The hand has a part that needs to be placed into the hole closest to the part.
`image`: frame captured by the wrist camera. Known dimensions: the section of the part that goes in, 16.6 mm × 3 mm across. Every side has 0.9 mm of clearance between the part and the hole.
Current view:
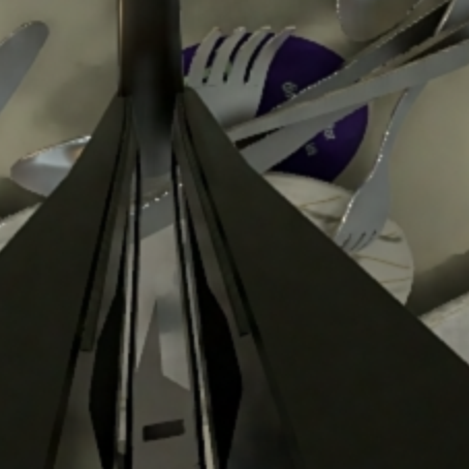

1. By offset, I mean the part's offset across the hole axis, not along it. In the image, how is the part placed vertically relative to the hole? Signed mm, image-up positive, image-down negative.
+5.3 mm
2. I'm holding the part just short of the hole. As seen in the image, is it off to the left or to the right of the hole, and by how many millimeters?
To the left, 6.2 mm
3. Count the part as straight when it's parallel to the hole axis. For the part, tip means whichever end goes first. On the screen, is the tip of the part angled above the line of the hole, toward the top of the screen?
No
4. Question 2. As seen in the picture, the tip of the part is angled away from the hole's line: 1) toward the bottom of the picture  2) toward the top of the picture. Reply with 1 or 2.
1
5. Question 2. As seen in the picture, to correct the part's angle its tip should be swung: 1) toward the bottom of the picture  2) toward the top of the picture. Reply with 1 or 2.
2
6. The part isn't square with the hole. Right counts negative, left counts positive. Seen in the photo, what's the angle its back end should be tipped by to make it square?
-2.6°
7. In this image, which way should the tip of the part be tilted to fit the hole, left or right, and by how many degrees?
Left, 2.6 degrees
